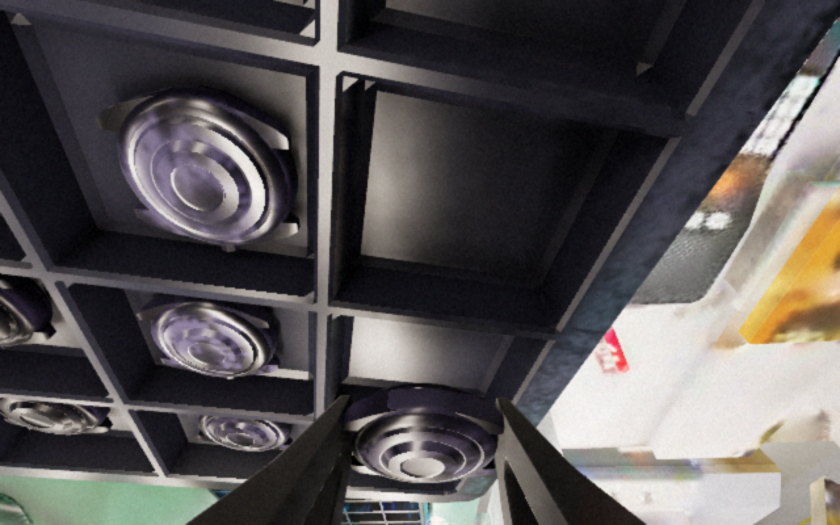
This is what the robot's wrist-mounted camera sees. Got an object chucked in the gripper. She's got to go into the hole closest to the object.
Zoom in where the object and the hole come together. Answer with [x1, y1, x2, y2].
[240, 85, 680, 525]
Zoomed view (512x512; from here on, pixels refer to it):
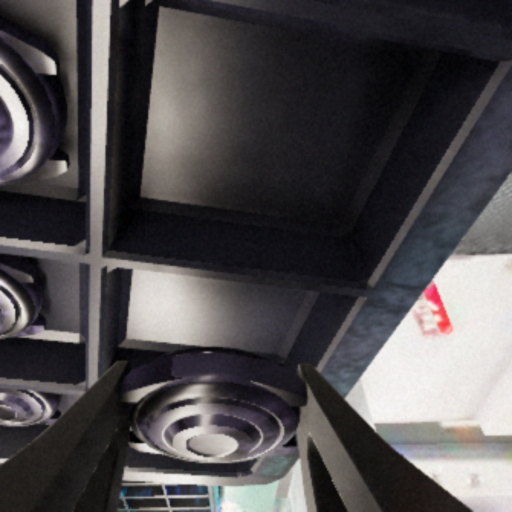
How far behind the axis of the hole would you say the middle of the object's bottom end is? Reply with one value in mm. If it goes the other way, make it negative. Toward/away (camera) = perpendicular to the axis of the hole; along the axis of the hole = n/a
-12
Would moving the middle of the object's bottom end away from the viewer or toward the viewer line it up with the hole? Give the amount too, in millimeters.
12 mm away
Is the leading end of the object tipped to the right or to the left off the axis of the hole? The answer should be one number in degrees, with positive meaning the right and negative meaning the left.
1.4
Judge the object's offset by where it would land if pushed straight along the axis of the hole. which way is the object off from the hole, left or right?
left
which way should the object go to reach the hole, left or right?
right
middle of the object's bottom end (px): x=213, y=390
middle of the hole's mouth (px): x=216, y=350
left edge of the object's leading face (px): x=132, y=389
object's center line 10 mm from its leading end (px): x=212, y=432
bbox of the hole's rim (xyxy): [97, 266, 365, 409]
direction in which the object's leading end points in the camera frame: [0.02, -0.62, 0.78]
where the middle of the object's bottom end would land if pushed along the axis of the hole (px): x=213, y=324
